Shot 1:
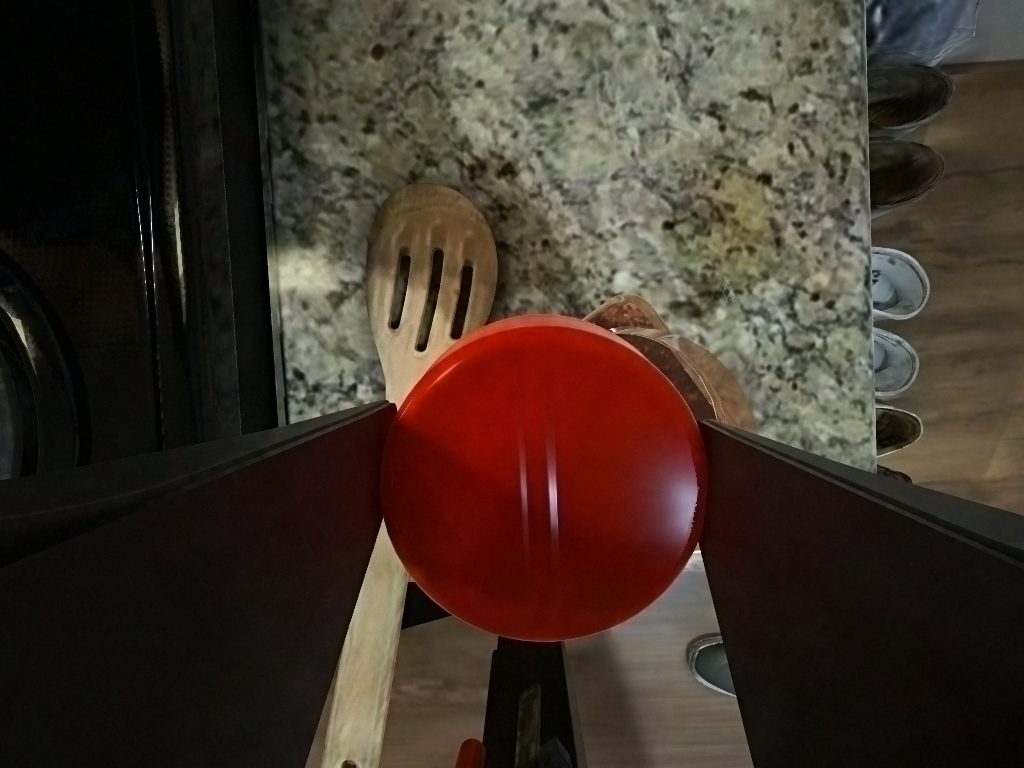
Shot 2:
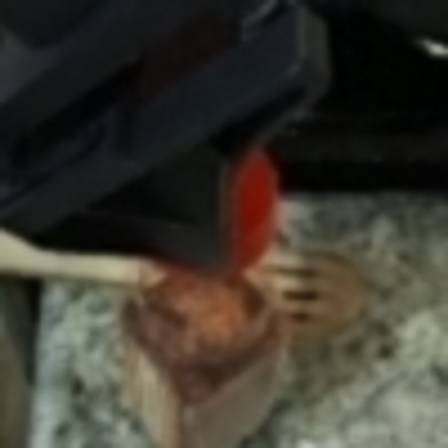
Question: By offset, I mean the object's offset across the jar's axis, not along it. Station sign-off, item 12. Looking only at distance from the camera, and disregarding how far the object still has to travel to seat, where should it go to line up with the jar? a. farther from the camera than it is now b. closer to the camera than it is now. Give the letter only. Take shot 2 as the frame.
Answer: b
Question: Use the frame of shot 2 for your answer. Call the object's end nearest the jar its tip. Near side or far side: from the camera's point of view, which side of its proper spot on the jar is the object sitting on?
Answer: Far side
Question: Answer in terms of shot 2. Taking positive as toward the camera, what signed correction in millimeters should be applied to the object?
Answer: +20.8 mm
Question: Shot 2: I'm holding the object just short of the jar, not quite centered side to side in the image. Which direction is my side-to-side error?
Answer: Leftward.
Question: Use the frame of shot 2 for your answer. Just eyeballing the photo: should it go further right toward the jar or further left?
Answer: It should go further right.
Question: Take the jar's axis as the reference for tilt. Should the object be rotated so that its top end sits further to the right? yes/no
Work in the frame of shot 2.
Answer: yes
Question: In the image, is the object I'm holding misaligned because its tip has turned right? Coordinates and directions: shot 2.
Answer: Yes
